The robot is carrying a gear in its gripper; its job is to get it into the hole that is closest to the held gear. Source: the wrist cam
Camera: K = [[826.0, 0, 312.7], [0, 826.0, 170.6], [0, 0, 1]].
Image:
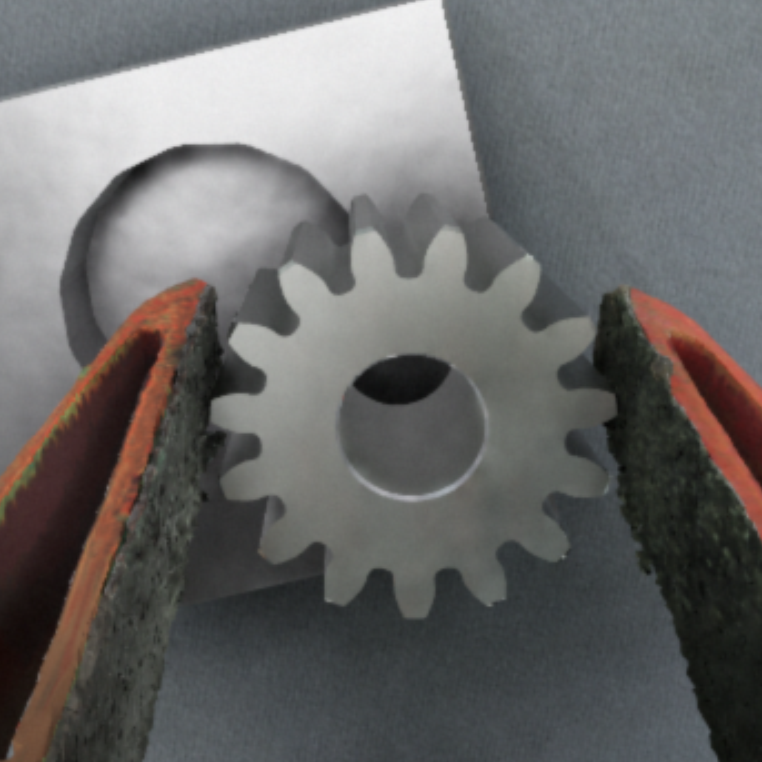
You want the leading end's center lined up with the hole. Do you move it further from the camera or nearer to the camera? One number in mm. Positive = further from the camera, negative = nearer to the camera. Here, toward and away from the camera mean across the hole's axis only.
-3.6
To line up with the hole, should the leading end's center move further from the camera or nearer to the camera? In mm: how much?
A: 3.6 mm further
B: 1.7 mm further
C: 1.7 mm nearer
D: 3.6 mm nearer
D
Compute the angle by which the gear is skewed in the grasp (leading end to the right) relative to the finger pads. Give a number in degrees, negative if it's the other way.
0
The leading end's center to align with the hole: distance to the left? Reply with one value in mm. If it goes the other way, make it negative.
+25.1
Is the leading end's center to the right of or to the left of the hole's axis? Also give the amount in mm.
right, 25.1 mm
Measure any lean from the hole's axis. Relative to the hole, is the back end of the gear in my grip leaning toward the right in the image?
No
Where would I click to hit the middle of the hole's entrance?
x=216, y=297
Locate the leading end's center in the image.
x=396, y=348
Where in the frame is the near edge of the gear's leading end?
x=397, y=190
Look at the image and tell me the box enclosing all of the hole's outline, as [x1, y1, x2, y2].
[59, 143, 370, 445]
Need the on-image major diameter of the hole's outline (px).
311 px
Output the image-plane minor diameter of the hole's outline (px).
302 px
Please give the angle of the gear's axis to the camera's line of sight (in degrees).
19°
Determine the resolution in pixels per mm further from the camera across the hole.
6.6
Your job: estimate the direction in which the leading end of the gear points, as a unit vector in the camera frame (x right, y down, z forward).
[0.04, -0.11, 0.99]
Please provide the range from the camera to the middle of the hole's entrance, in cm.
12.5 cm
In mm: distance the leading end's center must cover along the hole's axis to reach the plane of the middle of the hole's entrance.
13.6 mm
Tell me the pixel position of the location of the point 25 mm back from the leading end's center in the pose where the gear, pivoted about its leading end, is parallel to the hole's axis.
x=424, y=427
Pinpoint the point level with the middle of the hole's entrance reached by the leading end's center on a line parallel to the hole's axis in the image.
x=385, y=319
